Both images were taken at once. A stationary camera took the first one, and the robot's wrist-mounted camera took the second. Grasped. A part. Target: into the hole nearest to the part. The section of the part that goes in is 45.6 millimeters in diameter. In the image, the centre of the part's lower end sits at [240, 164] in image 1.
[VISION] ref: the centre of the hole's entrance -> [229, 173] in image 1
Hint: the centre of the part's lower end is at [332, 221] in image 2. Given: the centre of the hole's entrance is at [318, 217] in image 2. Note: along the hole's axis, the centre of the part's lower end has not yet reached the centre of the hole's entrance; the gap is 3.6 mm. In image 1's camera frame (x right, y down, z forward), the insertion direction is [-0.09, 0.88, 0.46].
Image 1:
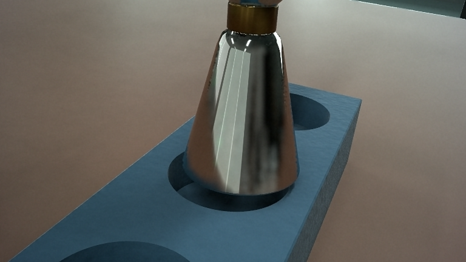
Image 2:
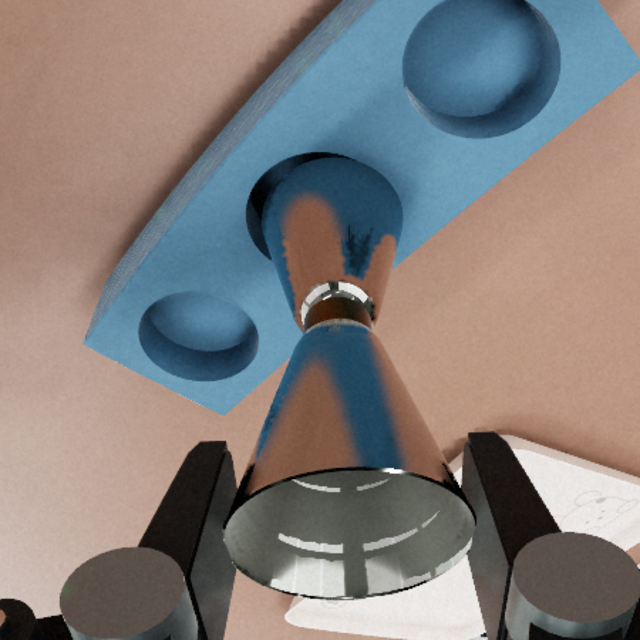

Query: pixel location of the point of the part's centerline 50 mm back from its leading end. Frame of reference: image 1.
[250, 36]
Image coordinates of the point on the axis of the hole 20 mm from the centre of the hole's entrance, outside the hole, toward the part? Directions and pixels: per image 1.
[233, 128]
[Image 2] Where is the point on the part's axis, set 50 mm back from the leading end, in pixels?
[336, 316]
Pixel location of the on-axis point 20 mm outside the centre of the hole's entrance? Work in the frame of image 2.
[319, 252]
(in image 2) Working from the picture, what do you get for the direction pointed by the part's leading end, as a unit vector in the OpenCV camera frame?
[-0.09, -0.69, 0.72]
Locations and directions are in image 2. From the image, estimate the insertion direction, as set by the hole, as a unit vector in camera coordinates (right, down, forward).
[-0.10, -0.73, 0.68]
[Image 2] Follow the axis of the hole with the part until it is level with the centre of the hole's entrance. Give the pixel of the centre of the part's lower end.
[332, 216]
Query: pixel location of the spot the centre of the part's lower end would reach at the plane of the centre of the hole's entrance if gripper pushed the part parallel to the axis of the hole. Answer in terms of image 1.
[240, 172]
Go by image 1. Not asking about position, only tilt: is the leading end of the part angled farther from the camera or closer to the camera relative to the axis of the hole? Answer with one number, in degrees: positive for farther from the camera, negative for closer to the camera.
-3
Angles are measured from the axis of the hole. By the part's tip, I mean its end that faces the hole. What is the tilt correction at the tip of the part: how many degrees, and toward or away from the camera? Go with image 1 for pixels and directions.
3° away from the camera
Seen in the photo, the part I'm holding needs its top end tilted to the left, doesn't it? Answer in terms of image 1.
No
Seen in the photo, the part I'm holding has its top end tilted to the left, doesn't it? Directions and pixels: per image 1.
Yes
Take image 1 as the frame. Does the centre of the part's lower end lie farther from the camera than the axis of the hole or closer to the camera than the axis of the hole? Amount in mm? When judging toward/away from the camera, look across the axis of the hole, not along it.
Farther, 2.0 mm
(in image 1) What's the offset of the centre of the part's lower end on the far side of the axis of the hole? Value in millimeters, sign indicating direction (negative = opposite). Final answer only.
2.0
